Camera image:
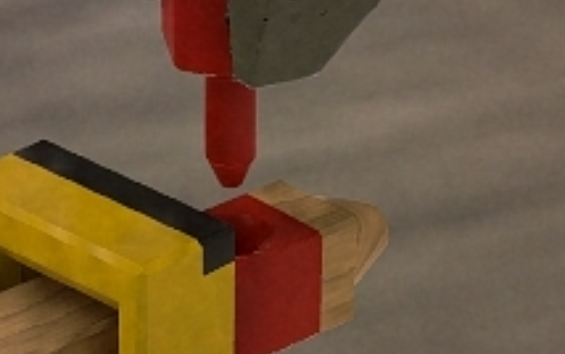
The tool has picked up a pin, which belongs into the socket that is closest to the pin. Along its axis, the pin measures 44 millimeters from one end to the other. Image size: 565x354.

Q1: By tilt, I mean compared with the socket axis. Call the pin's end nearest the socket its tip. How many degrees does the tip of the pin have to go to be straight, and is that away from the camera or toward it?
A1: 8°, toward the camera

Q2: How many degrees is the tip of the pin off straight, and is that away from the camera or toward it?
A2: 8°, away from the camera

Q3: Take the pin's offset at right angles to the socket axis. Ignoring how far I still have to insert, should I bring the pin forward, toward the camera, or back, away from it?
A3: I should bring it forward.

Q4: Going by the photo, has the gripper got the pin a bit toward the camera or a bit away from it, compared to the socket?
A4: A bit away from the camera, 3 mm.
